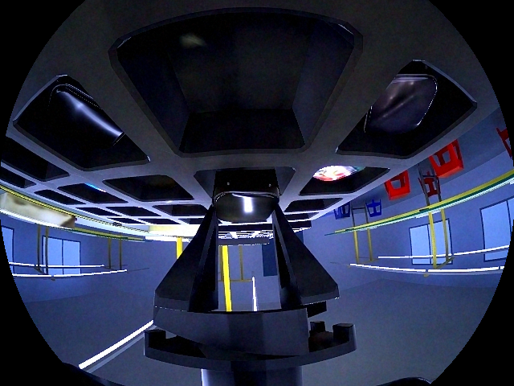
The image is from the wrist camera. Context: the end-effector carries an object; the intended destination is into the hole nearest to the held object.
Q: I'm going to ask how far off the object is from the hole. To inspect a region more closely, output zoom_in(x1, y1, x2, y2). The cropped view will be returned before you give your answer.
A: zoom_in(180, 70, 360, 250)
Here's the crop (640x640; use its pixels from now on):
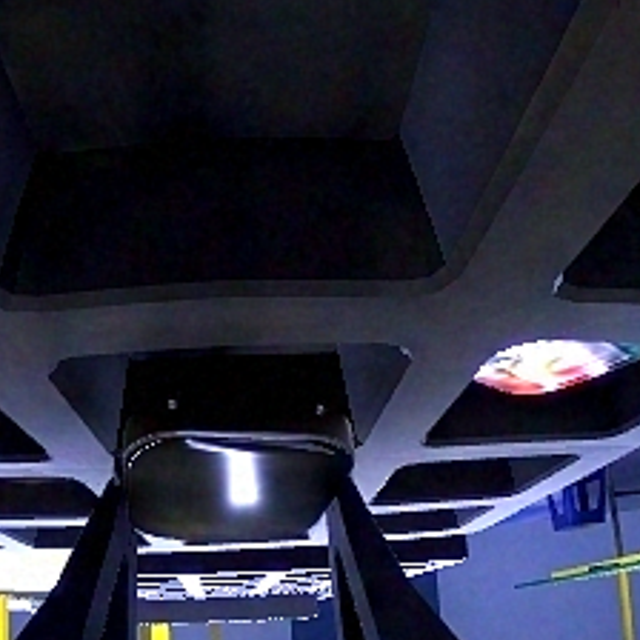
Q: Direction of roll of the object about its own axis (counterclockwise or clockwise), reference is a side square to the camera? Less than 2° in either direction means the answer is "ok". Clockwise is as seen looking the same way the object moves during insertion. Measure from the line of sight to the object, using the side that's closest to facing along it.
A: clockwise
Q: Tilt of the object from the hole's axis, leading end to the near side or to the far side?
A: far side
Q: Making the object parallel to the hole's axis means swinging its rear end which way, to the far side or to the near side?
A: far side
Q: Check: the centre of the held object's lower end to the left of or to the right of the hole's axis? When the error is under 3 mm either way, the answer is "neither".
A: neither
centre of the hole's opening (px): (232, 414)
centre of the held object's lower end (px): (229, 446)
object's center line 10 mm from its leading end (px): (231, 492)
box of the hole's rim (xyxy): [35, 342, 421, 461]
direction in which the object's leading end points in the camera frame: [-0.06, -0.88, 0.47]
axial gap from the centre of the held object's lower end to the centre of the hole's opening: 6.6 mm
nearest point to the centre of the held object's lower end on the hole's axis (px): (234, 446)
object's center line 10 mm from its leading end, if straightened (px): (231, 495)
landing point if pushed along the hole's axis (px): (228, 415)
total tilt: 11°
